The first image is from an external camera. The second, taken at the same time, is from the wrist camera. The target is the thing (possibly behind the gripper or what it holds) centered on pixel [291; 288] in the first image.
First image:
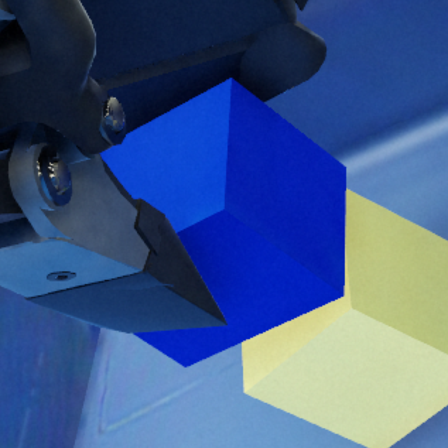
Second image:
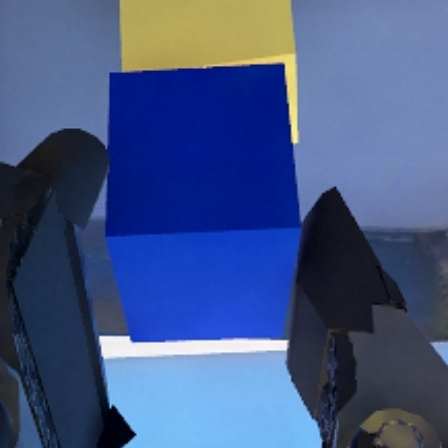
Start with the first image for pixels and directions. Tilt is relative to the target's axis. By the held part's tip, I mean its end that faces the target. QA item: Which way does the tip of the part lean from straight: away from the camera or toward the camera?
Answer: The tip leans 7° away from the camera.
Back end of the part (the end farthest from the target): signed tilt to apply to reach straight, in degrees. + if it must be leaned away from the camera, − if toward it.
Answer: 7°
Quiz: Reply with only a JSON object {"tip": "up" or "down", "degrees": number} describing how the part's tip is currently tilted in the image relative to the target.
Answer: {"tip": "down", "degrees": 7}
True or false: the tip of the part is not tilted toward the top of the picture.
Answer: True
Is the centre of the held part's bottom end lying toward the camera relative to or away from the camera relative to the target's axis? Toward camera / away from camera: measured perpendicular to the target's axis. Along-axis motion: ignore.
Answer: Away
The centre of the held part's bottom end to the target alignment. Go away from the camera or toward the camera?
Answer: Toward
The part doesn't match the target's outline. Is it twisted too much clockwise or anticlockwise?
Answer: clockwise
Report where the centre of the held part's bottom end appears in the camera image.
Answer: [265, 267]
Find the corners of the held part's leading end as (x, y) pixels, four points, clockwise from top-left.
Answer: [194, 242], [346, 167], [344, 296], [185, 367]
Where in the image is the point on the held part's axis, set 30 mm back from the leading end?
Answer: [147, 183]
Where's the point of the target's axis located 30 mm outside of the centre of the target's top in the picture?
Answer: [152, 219]
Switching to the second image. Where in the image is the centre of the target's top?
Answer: [217, 113]
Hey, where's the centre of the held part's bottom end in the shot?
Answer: [198, 142]
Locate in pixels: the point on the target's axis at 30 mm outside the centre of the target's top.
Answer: [226, 276]
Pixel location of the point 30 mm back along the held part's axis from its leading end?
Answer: [204, 293]
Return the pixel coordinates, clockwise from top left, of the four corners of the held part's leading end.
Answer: [109, 72], [284, 62], [270, 198], [132, 204]
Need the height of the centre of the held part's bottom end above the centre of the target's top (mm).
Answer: 4.2 mm
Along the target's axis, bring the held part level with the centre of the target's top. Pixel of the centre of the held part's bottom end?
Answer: [197, 120]
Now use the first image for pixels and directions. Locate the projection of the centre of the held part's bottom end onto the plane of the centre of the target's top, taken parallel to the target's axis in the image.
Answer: [284, 277]
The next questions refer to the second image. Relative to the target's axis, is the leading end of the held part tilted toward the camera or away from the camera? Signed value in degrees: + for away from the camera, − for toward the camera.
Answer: 10
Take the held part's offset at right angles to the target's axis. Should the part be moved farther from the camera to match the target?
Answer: No
